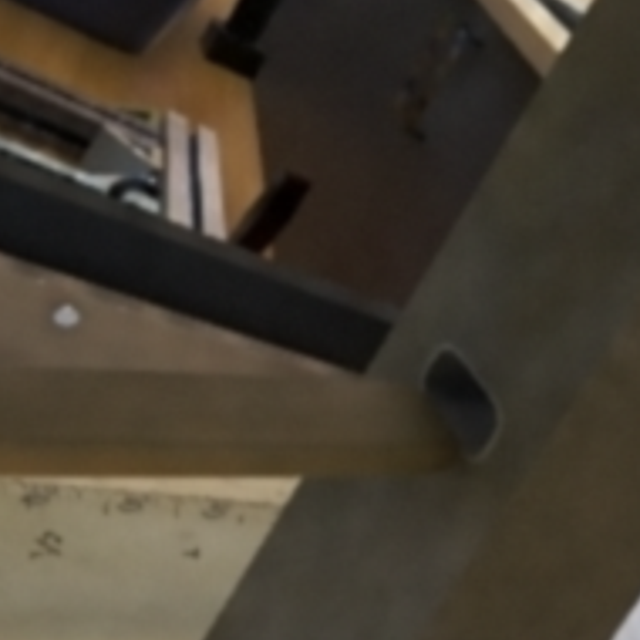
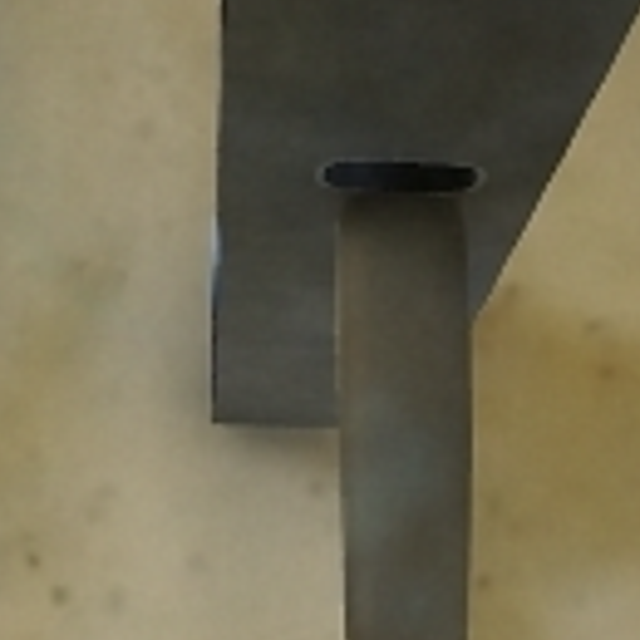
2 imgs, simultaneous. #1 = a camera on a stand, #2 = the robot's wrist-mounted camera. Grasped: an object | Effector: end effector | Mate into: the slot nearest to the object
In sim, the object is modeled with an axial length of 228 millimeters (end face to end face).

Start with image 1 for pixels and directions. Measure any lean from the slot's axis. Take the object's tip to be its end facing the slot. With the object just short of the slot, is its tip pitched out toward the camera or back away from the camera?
Out toward the camera
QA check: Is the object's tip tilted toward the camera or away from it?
The tip is tilted 4° toward the camera.
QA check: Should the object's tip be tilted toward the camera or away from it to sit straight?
The tip should be tilted 4° away from the camera.
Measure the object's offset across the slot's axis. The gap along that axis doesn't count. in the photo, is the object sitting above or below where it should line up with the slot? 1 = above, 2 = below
2
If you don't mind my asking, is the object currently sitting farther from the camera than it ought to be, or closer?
farther
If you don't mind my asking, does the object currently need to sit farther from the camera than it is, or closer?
closer
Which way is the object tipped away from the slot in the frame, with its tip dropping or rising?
rising
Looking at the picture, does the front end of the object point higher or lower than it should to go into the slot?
higher
